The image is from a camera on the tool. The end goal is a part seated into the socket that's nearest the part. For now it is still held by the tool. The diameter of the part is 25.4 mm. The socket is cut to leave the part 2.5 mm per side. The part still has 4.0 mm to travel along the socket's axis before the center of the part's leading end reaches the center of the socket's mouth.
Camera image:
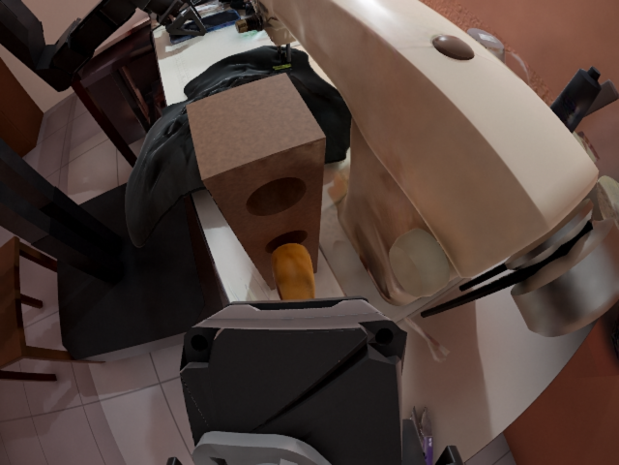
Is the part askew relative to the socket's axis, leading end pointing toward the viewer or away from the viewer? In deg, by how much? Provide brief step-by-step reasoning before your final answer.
If it were straight, the part would be seen about 70° from end-on
It's seen about 69° from end-on
Its back end leans 70 - 69 = 1° toward the viewer, so its leading end points away from the viewer
Answer: away, 1°
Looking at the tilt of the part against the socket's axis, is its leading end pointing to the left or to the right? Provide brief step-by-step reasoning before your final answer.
Leading end at (288, 246)
30 mm back along its center line: (296, 291)
If it were straight, that would be at (305, 288)
The difference has a component of 9.3 px to the left
At about 1.62 px/mm, that's 9.3 / 1.62 = 5.7 mm
Its back end leans asin(5.7 / 30) = 11° that way, so its leading end points to the right
Answer: right
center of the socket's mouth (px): (286, 242)
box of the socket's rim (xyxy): [264, 230, 307, 253]
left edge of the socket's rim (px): (265, 251)
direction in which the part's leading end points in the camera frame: [-0.20, -0.90, 0.38]
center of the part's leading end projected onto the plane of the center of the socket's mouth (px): (285, 241)
